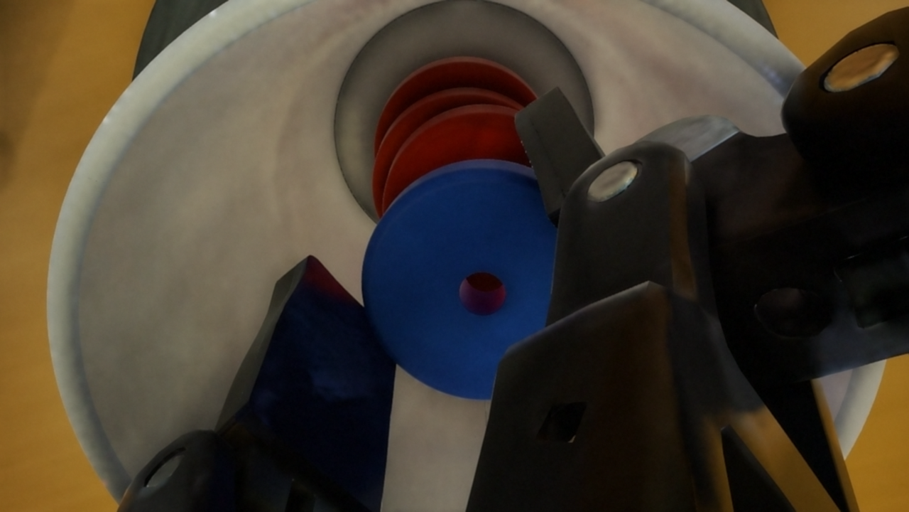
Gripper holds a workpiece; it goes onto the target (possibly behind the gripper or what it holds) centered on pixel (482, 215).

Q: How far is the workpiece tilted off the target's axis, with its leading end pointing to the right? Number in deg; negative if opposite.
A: 5

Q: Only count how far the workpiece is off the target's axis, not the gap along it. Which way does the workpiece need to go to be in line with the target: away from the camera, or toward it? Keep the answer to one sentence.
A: It needs to go toward the camera.

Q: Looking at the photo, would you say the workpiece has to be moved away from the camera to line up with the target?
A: No

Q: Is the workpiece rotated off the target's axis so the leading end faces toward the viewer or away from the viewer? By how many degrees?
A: 6° away

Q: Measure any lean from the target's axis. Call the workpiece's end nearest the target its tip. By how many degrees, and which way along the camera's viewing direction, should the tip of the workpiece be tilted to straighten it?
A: 6° toward the camera
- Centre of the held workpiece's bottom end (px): (485, 271)
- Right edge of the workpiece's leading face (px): (602, 265)
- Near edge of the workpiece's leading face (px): (478, 157)
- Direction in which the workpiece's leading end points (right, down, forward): [0.10, -0.32, 0.94]
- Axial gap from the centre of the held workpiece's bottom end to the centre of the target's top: 19.4 mm
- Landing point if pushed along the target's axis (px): (482, 226)
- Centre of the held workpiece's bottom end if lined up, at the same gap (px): (486, 258)
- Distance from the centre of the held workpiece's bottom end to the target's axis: 2.2 mm
